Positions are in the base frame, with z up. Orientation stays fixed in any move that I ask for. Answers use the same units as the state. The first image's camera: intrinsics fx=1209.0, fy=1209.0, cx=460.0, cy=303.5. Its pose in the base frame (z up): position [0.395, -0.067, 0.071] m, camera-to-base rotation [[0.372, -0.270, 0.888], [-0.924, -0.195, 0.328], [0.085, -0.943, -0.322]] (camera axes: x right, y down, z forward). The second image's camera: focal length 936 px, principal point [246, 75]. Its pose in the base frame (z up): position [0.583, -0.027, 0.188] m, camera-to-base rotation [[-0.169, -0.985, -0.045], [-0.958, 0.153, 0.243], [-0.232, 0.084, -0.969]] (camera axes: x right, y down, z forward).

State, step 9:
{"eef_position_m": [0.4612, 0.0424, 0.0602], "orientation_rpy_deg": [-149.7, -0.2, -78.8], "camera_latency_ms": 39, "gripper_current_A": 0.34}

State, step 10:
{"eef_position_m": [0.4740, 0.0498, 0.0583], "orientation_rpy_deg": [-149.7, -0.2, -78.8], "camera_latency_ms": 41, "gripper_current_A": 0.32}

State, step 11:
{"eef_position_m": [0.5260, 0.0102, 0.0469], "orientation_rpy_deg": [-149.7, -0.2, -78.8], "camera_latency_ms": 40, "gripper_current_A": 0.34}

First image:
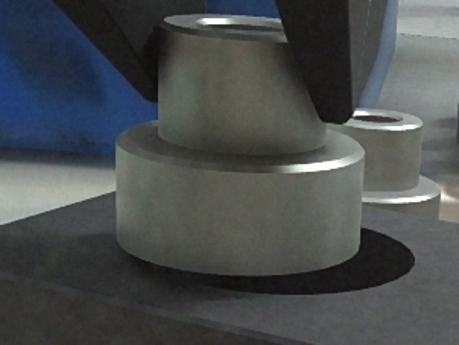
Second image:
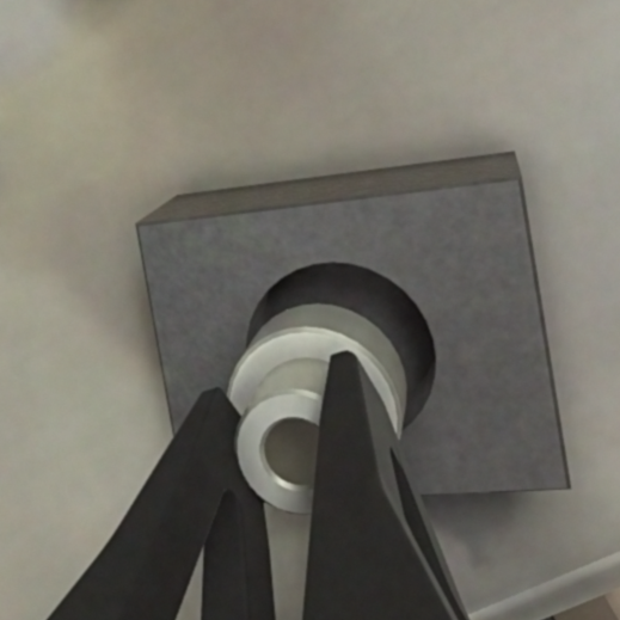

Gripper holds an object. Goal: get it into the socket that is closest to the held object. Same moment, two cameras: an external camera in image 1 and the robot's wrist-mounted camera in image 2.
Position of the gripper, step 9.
[0.4612, 0.0424, 0.0602]
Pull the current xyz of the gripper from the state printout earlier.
[0.5260, 0.0102, 0.0469]
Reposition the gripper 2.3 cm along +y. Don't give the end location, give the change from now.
[0.0000, 0.0230, 0.0000]
